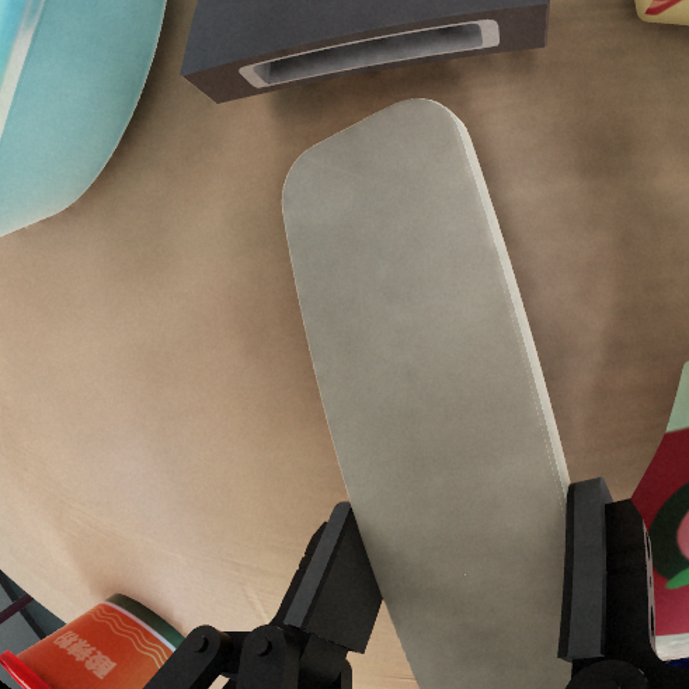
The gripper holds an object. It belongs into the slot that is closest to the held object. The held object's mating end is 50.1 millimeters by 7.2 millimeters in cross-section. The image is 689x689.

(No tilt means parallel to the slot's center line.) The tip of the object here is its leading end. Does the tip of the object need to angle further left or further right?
Further right
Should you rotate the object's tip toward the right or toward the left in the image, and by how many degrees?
Toward the right, 11.3°
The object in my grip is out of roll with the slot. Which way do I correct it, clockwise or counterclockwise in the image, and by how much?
Clockwise, by 15.6°.
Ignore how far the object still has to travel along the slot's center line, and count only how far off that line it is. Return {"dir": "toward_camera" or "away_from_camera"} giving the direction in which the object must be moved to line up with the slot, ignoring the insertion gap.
{"dir": "toward_camera"}
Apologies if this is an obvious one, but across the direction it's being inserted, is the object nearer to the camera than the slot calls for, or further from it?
further
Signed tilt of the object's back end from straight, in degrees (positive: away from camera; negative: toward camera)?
-3.0°
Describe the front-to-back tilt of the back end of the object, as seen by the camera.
Leaning toward the camera
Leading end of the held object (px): (356, 128)
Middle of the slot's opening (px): (362, 54)
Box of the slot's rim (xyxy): [249, 22, 483, 84]
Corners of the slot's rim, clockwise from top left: (249, 66), (480, 22), (483, 46), (267, 84)
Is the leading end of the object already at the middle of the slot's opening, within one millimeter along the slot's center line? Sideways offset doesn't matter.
No
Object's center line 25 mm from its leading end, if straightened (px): (357, 230)
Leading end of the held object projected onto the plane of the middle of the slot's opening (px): (356, 92)
